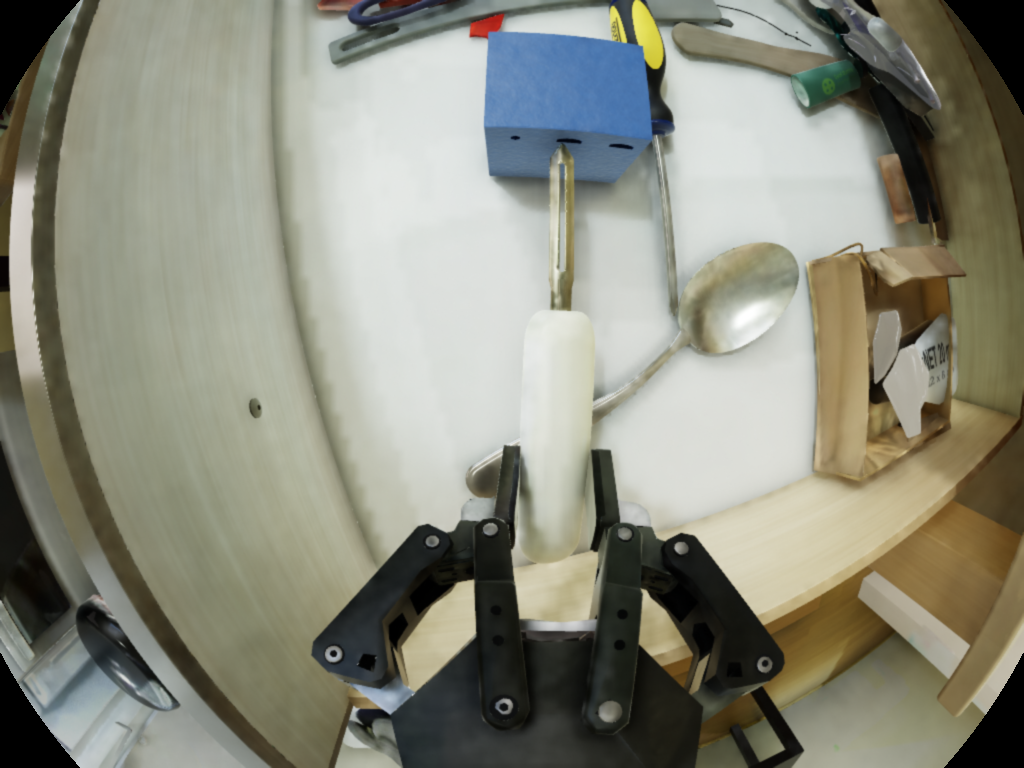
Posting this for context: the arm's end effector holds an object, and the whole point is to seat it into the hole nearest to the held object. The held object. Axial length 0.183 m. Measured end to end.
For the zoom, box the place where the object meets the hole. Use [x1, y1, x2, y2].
[500, 120, 600, 220]
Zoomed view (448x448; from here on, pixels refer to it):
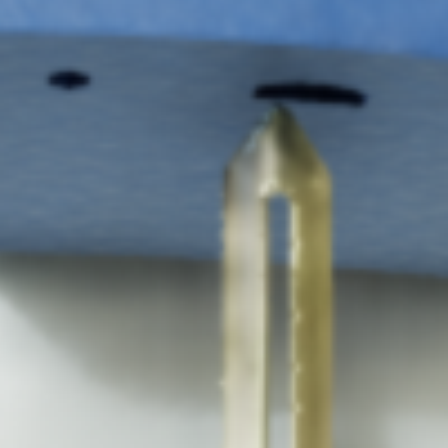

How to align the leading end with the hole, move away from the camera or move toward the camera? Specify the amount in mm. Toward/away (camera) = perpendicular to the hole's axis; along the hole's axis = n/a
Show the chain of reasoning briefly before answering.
Leading end at [278, 105], hole at [311, 92]
Gap along the axis ≈ 1.9 mm
Pushed straight in, it lands at [278, 87]
Its miss has a component of 5.2 px toward the camera
Scale that way ≈ 4.41 px/mm
Offset = 5.2 / 4.41 = 1.2 mm
=> 1.2 mm away

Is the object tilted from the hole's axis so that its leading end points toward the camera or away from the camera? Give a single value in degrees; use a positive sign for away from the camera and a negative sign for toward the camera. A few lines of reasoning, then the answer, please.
If it were straight, the object would be seen about 65° from end-on
It's seen about 66° from end-on
Its back end leans 66 - 65 = 1° away from the camera, so its leading end points toward the camera
=> -1

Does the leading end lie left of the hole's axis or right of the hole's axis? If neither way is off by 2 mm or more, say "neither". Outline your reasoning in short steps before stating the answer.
Leading end at [278, 105], hole at [311, 92]
Gap along the axis ≈ 1.9 mm
Pushed straight in, it lands at [278, 87]
Its miss has a component of 33.1 px left
Scale that way ≈ 10.94 px/mm
Offset = 33.1 / 10.94 = 3.0 mm
=> left

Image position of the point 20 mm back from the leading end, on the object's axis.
[278, 303]

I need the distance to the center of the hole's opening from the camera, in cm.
17.4 cm

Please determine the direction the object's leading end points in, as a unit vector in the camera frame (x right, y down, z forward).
[0.03, -0.98, -0.19]

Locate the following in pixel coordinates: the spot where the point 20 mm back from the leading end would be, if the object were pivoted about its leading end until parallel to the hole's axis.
[280, 302]

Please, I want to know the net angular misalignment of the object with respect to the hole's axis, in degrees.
1
